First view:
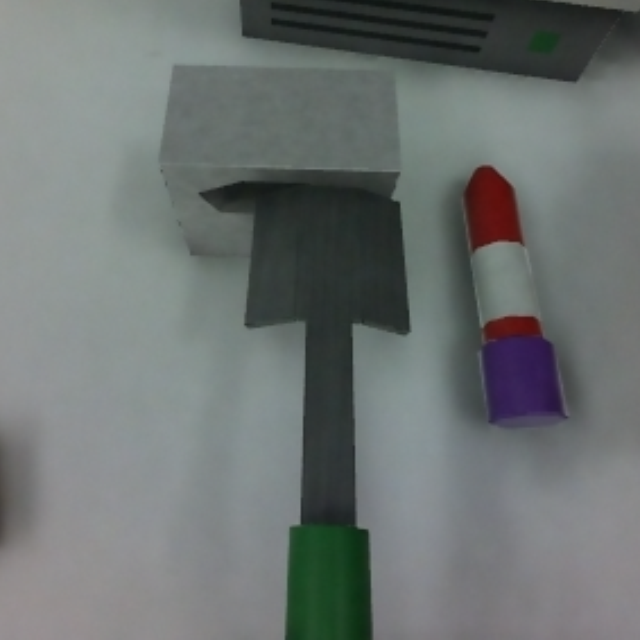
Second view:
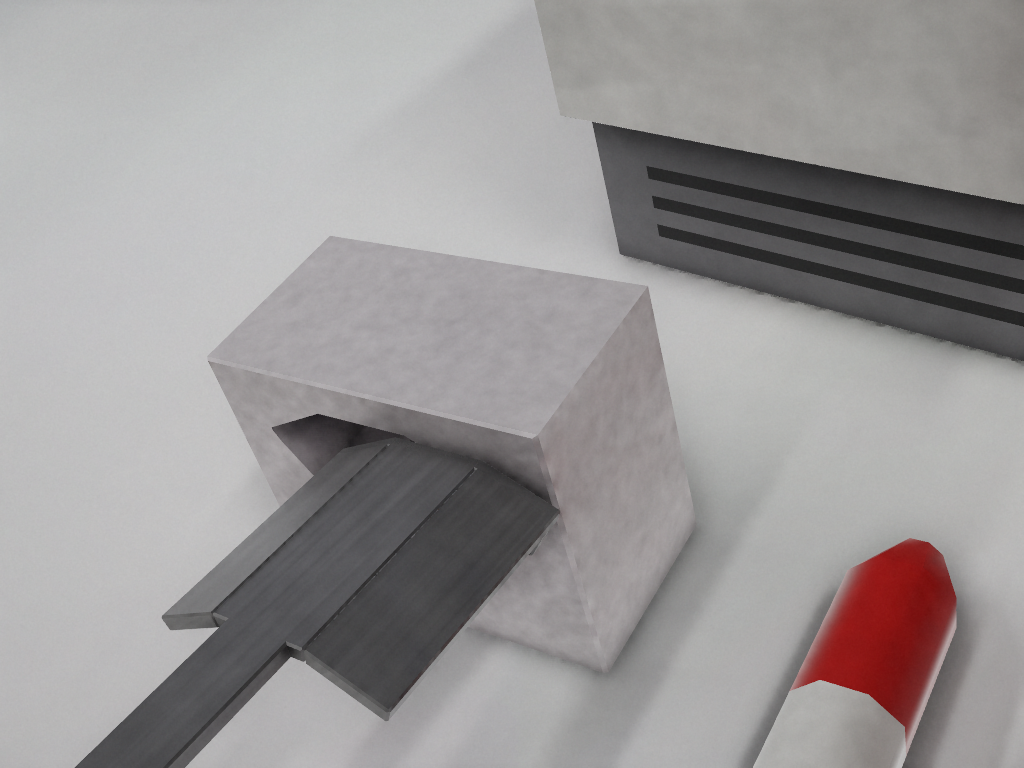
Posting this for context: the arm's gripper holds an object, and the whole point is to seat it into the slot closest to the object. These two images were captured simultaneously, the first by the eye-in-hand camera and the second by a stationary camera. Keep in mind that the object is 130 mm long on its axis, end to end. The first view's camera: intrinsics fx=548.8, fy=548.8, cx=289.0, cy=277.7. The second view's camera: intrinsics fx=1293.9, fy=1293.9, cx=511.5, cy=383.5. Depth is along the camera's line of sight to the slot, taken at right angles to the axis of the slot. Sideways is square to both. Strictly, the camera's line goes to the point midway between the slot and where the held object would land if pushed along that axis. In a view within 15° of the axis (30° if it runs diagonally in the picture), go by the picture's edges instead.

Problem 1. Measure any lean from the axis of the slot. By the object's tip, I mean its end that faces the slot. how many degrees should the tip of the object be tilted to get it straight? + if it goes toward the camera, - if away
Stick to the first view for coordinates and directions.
+7°

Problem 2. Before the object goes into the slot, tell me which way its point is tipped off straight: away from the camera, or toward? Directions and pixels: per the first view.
Away

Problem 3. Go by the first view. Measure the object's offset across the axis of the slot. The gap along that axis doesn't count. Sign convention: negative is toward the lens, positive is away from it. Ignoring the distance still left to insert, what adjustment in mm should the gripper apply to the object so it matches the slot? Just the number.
1

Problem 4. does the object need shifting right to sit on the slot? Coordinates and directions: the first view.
no
